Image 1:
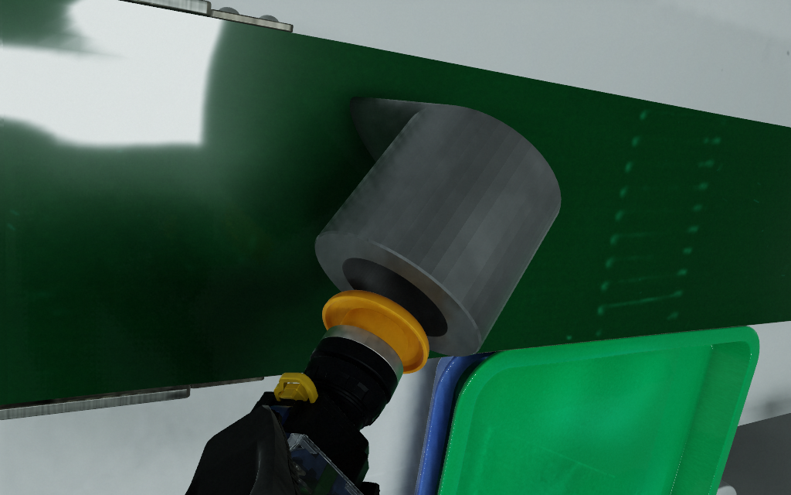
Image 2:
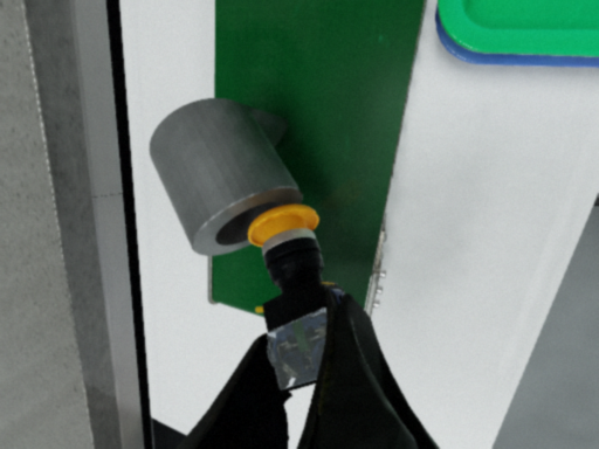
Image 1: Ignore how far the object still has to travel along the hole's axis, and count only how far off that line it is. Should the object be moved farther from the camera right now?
No

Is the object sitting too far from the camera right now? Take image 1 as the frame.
Yes

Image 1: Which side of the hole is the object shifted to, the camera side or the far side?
The far side, 15.3 mm.

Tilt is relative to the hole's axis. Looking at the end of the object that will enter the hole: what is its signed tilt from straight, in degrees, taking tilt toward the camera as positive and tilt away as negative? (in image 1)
-15°

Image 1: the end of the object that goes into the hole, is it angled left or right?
left

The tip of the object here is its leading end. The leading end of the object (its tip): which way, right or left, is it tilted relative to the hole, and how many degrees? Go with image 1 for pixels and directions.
Left, 5°

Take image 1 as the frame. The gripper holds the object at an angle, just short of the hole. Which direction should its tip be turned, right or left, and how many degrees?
Right, 5 degrees
